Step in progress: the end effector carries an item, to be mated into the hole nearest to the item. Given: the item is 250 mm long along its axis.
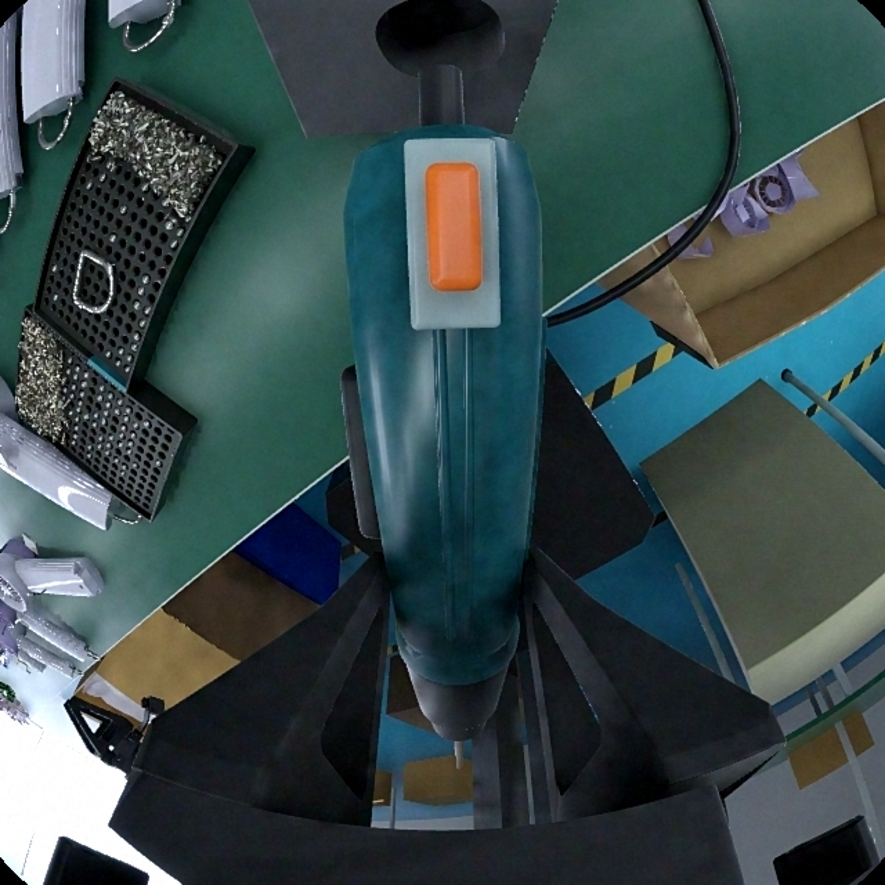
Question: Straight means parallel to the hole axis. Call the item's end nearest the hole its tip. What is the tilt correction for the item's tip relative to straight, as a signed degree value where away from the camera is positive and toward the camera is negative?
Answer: +17°
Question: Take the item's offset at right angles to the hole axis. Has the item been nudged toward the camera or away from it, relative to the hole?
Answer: Away from it
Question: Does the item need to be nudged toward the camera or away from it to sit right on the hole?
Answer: Toward it
